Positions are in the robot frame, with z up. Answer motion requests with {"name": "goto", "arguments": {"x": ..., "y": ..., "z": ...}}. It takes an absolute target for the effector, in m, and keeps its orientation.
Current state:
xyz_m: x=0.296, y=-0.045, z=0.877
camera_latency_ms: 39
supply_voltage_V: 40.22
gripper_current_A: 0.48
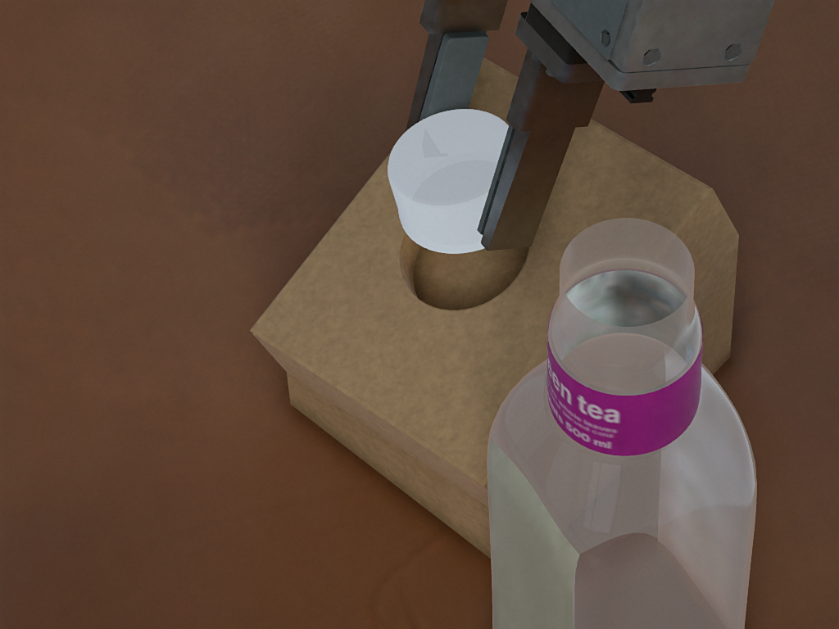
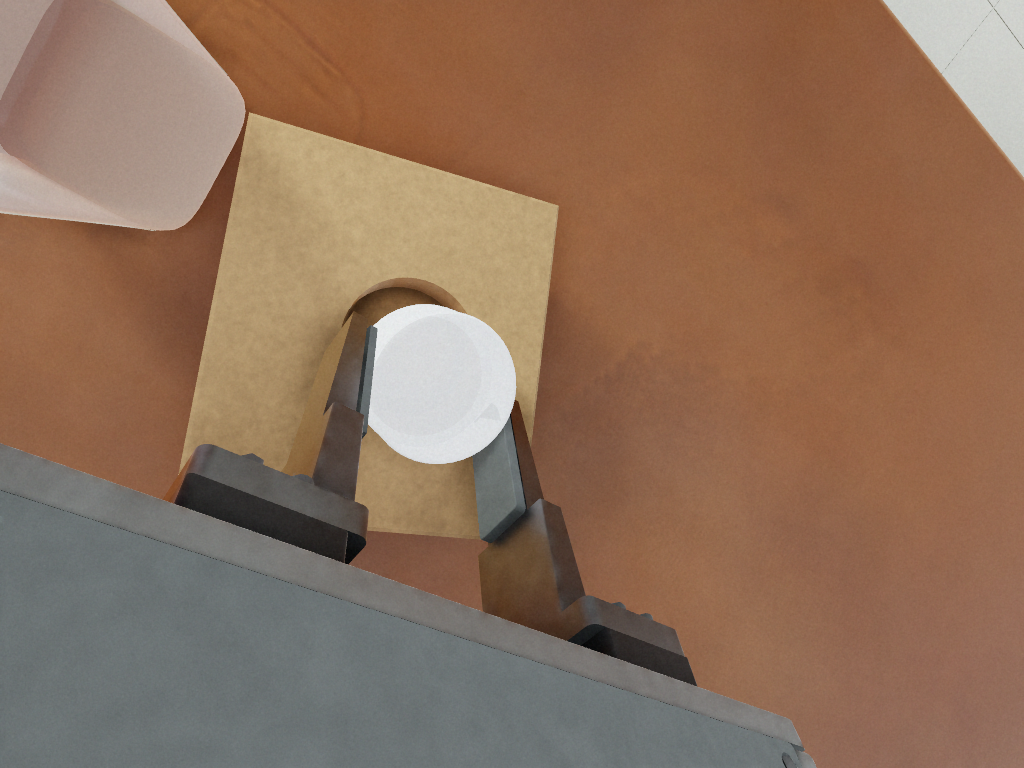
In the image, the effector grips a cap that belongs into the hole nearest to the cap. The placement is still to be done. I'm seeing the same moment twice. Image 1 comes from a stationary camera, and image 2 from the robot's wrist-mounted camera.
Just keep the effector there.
{"name": "goto", "arguments": {"x": 0.296, "y": -0.045, "z": 0.877}}
